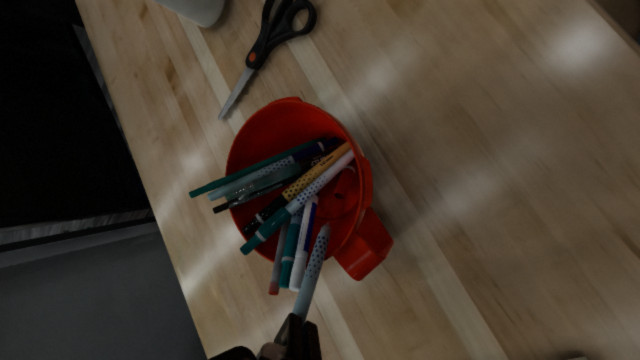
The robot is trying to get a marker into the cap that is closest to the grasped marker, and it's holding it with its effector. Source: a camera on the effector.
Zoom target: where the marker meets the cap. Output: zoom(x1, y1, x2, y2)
zoom(280, 180, 380, 280)
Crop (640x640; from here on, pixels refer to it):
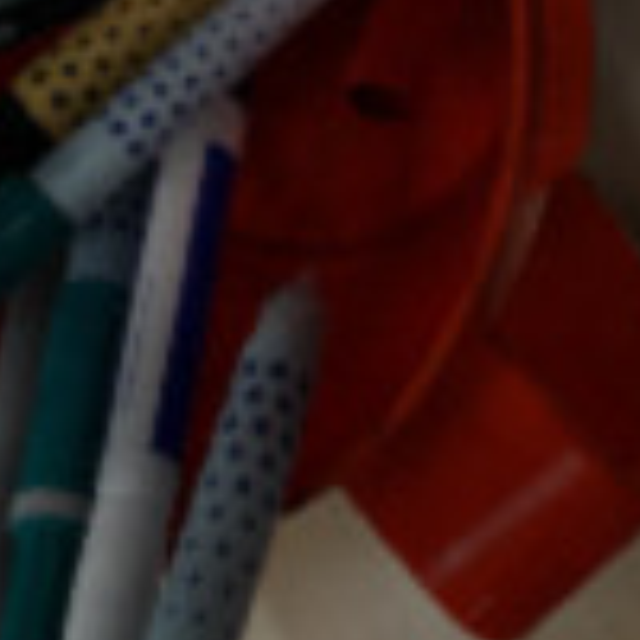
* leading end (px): (311, 267)
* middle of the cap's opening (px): (378, 104)
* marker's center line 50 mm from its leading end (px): (201, 617)
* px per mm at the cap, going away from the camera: 3.8
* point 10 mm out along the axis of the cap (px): (355, 161)
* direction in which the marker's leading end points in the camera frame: [0.27, -0.64, 0.72]
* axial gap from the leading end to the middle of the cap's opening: 26.1 mm
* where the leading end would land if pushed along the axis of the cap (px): (374, 113)
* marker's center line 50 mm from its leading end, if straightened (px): (163, 635)
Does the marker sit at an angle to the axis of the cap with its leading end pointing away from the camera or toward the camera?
away
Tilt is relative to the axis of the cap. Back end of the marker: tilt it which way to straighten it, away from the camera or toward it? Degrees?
Away from the camera, 12°
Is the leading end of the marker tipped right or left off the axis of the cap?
left
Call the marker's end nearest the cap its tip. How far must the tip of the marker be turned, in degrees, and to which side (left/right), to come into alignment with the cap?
4 degrees, right
